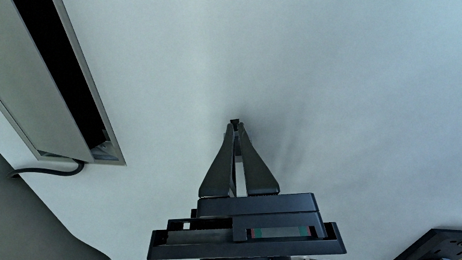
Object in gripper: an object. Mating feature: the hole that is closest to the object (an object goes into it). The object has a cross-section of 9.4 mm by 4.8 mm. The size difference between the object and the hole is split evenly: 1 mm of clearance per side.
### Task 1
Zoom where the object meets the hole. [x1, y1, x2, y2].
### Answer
[190, 80, 290, 180]
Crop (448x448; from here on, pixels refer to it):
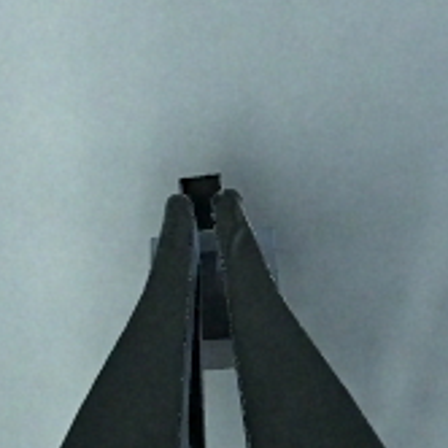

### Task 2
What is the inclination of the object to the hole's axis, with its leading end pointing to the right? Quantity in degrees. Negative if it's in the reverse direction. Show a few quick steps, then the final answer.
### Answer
Leading end at (210, 237)
20 mm back along its center line: (201, 187)
If it were straight, that would be at (200, 187)
The difference has a component of 0.7 px to the right
At about 4.6 px/mm, that's 0.7 / 4.6 = 0.2 mm
Its tail end leans asin(0.2 / 20) = 1° that way, so its leading end points to the left
So: -1

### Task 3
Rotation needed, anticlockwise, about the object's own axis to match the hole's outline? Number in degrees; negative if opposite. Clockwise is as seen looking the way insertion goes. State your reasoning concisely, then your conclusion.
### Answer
Across its leading end, its midline runs from (191, 239) to (229, 234)
Matched to the hole, that would run from (191, 238) to (229, 235)
So it's rolled about 2° anticlockwise
So: -2

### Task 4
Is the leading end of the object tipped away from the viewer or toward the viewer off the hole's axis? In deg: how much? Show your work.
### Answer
If it were straight, the object would be seen about 33° from end-on
It's seen about 34° from end-on
Its tail end leans 34 - 33 = 1° away from the viewer, so its leading end points toward the viewer
So: Toward, 1 degree
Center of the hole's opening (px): (193, 264)
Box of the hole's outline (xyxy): [170, 251, 217, 278]
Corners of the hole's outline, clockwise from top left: (170, 255), (215, 251), (217, 274), (170, 278)
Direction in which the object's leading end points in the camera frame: [0.13, 0.56, 0.82]
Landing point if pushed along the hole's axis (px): (212, 249)
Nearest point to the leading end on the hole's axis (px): (190, 252)
